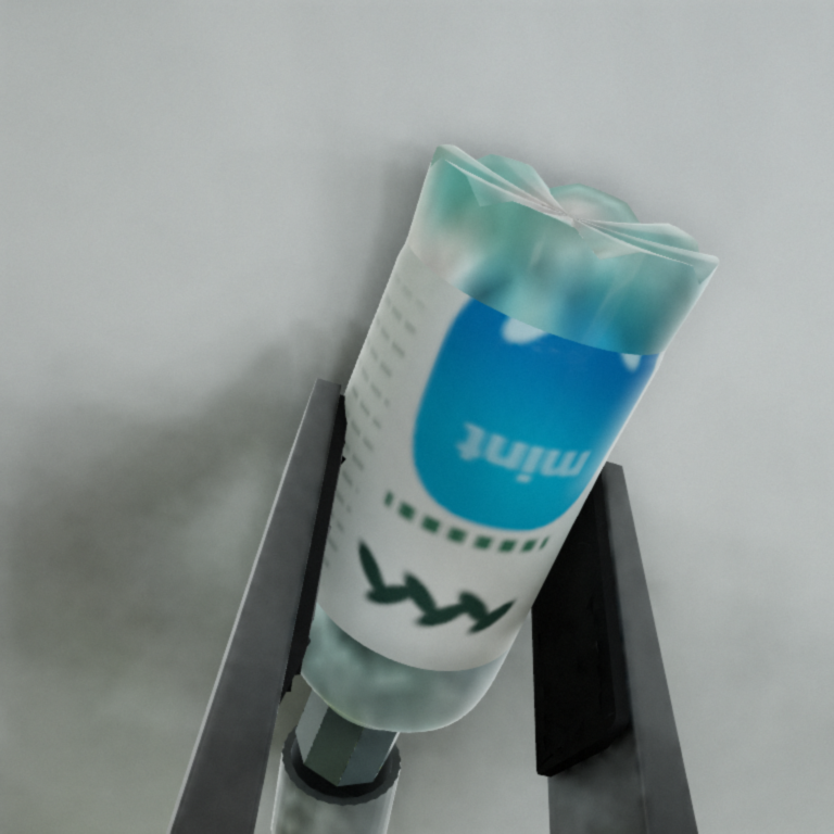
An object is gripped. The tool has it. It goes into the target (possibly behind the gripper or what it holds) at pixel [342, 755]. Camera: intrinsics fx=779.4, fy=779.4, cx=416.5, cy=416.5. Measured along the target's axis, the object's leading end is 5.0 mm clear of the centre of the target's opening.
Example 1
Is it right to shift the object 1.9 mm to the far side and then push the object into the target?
Not yet. Swing the object's back end 9° left and 5° to the far side, pivoting on its leading end. Then make that move, and guide it straight in.
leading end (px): [342, 743]
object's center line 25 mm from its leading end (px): [379, 657]
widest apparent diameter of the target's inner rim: 102 px
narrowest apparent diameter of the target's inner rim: 79 px
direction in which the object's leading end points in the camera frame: [-0.33, 0.84, 0.44]
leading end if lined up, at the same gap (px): [345, 737]
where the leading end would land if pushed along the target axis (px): [338, 762]
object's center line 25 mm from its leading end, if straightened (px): [360, 643]
